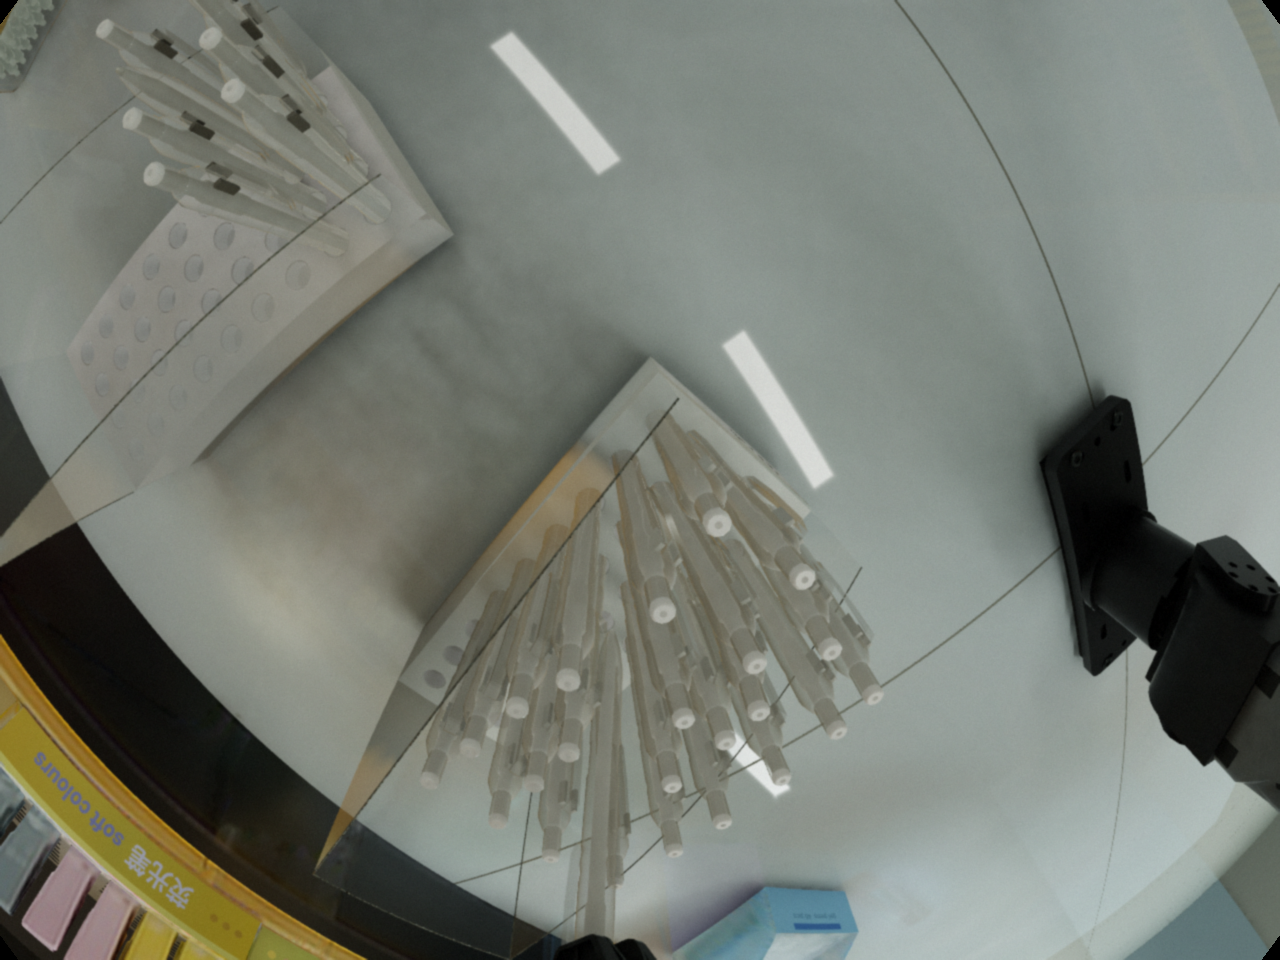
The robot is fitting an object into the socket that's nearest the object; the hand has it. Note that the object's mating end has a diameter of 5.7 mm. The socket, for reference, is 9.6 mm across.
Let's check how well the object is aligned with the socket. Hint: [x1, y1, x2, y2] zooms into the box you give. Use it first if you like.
[560, 560, 690, 690]
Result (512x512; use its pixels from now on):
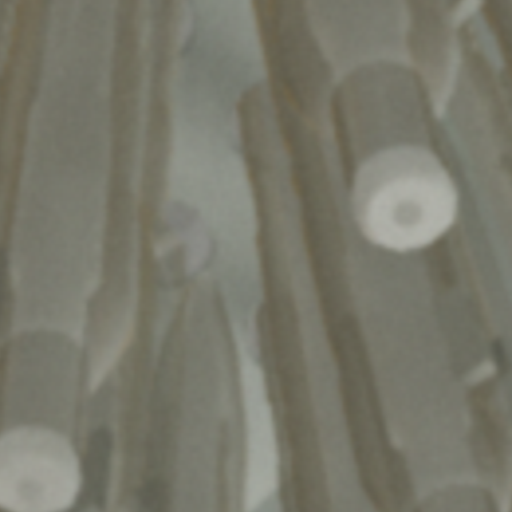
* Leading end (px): [204, 273]
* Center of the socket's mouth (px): [161, 245]
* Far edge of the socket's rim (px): [161, 285]
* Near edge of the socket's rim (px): [162, 203]
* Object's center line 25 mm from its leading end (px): [190, 478]
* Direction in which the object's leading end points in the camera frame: [0.01, -0.47, 0.88]
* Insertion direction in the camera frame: [-0.05, -0.32, 0.95]
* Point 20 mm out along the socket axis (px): [158, 368]
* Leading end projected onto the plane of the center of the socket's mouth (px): [204, 208]
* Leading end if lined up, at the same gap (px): [159, 310]
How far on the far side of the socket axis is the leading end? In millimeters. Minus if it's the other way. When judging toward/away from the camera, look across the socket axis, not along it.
-4.4
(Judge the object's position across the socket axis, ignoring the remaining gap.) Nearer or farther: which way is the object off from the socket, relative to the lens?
Nearer
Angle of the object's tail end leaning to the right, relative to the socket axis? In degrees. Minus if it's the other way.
-3
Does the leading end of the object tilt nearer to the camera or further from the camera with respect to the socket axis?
Nearer
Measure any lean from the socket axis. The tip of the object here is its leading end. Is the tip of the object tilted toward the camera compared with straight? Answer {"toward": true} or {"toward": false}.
{"toward": true}
